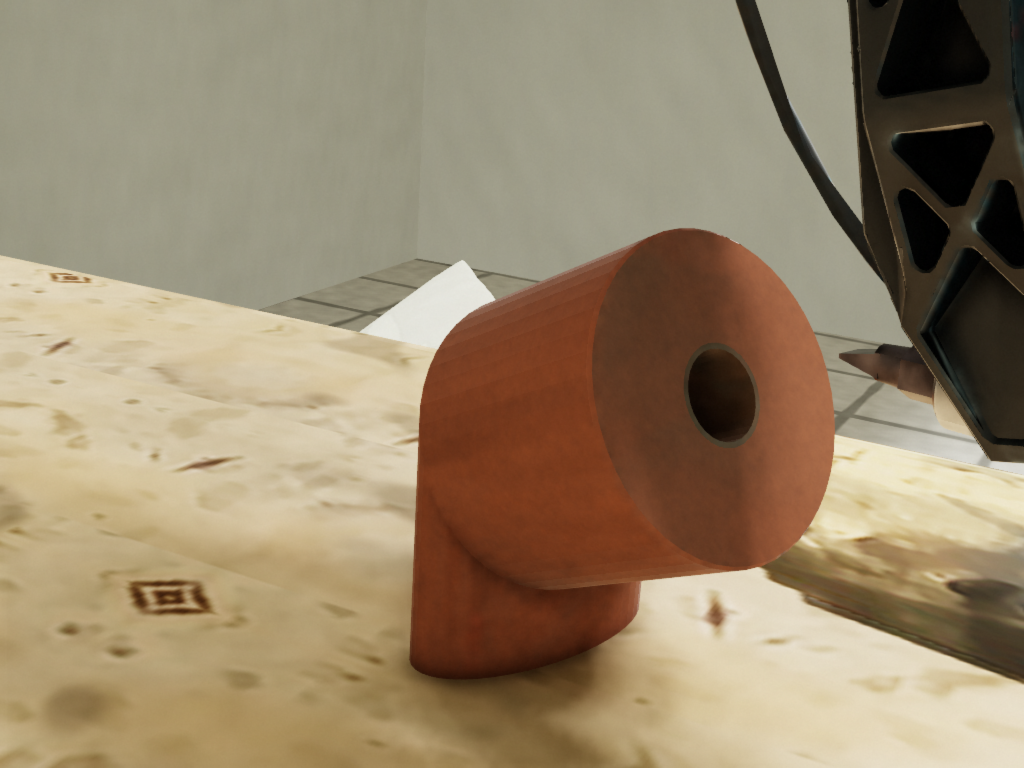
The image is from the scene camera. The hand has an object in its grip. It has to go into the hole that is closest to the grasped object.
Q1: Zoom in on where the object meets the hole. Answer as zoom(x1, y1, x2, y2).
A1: zoom(610, 130, 1000, 520)
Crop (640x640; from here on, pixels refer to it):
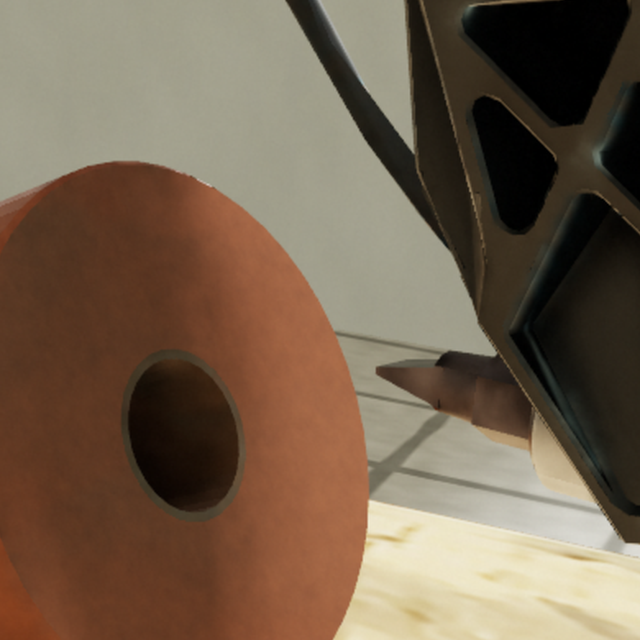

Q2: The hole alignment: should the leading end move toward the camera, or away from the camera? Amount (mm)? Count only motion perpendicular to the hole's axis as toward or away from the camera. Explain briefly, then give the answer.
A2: Leading end at (390, 366), hole at (184, 435)
Gap along the axis ≈ 23.6 mm
Pushed straight in, it lands at (172, 423)
Its miss has a component of 8.9 px toward the camera
Scale that way ≈ 7.85 px/mm
Offset = 8.9 / 7.85 = 1.1 mm
Answer: Away, 1.1 mm
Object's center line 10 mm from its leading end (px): (504, 395)
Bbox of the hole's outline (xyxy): [128, 358, 238, 512]
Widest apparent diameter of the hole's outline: 157 px
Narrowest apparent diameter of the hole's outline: 106 px
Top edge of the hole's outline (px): (164, 359)
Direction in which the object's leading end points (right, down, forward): [-0.65, -0.23, 0.72]
